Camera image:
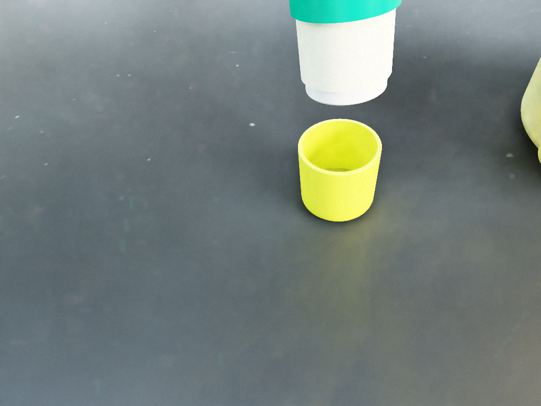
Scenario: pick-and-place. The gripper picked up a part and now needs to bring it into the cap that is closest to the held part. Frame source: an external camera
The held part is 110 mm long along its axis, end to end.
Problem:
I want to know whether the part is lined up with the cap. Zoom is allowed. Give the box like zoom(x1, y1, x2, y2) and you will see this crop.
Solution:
zoom(200, 0, 490, 290)
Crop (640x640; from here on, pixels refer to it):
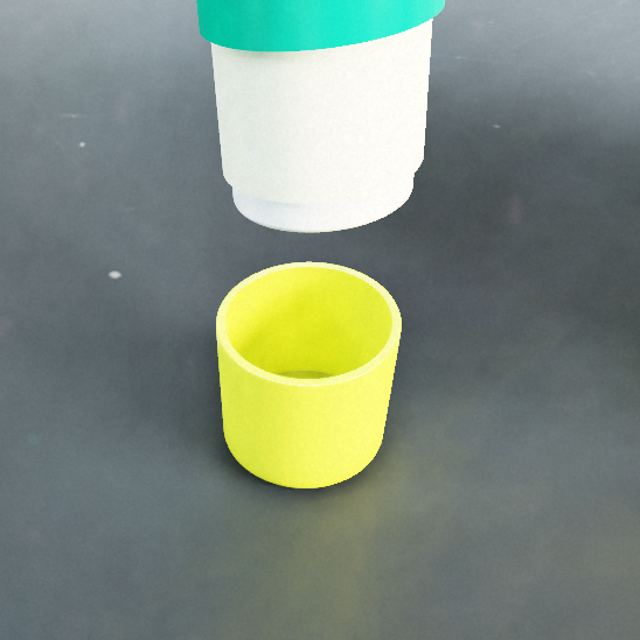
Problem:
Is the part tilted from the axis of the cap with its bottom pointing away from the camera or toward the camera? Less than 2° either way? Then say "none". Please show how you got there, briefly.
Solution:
Bottom at [321, 193]
20 mm back along its center line: [319, 44]
If it were straight, that would be at [329, 53]
The difference has a component of 12.8 px away from the camera
At about 3.85 px/mm, that's 12.8 / 3.85 = 3.3 mm
Its top leans asin(3.3 / 20) = 9° that way, so its bottom points toward the camera
Answer: Toward
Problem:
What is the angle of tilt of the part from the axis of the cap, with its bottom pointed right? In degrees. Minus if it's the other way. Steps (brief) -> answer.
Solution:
Bottom at [321, 193]
20 mm back along its center line: [319, 44]
If it were straight, that would be at [329, 53]
The difference has a component of 10.7 px left
At about 8.16 px/mm, that's 10.7 / 8.16 = 1.3 mm
Its top leans asin(1.3 / 20) = 4° that way, so its bottom points right
Answer: 4
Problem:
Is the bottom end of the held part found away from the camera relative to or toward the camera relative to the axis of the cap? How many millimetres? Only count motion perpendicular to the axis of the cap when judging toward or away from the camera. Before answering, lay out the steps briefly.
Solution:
Bottom at [321, 193], cap at [307, 319]
Gap along the axis ≈ 26.3 mm
Pushed straight in, it lands at [313, 330]
Its miss has a component of 11.0 px toward the camera
Scale that way ≈ 4.1 px/mm
Offset = 11.0 / 4.1 = 2.7 mm
Answer: Toward, 2.7 mm
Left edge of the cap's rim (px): [224, 317]
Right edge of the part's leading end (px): [412, 188]
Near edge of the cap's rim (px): [304, 379]
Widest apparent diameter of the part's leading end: 179 px
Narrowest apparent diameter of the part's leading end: 76 px
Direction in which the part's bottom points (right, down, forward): [0.14, 0.75, 0.64]
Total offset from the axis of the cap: 2.9 mm
